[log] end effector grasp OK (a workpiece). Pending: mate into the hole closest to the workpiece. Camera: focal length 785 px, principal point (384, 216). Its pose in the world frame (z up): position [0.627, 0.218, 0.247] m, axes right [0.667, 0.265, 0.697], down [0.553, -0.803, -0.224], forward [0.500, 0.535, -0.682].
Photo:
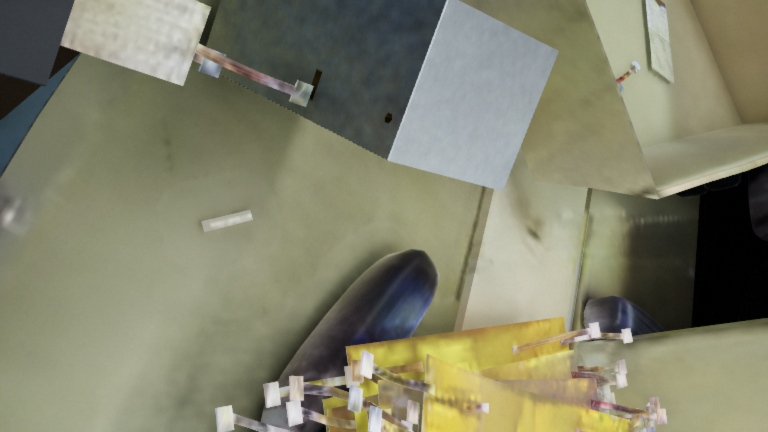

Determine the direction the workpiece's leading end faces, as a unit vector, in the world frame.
[0.92, 0.40, -0.03]
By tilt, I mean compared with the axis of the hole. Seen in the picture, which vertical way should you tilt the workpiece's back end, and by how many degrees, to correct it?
Down, 3°
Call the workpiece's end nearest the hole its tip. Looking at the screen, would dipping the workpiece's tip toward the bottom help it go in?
No
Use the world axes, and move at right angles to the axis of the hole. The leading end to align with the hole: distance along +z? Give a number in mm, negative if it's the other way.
1.8
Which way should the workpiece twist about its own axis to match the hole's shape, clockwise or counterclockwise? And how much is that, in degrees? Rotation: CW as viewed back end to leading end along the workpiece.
0°
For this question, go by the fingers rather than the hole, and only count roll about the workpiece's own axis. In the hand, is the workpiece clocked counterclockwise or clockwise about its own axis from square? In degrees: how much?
0°
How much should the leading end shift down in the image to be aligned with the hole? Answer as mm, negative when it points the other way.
-3.9
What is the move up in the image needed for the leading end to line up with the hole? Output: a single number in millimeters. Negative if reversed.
3.9
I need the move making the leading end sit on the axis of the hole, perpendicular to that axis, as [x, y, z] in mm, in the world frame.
[-1.5, 3.1, 1.8]
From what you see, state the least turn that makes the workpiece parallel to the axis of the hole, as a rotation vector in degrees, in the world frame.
[1, -2, 3]
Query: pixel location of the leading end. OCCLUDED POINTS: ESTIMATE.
(309, 96)
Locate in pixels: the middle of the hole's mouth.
(314, 85)
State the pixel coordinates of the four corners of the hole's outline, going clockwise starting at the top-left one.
(316, 69), (322, 72), (312, 100), (307, 97)
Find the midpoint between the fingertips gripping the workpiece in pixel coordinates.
(47, 21)
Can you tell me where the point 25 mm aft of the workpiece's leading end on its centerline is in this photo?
(244, 71)
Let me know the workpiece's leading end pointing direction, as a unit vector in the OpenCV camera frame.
[0.69, 0.19, 0.69]
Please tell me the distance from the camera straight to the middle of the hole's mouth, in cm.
25.2 cm
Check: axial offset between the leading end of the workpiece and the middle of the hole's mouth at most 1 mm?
yes
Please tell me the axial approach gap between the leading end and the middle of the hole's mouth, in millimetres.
0.9
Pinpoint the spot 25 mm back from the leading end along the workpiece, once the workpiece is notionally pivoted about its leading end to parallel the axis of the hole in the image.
(242, 75)
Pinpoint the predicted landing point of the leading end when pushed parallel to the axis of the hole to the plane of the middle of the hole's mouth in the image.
(311, 97)
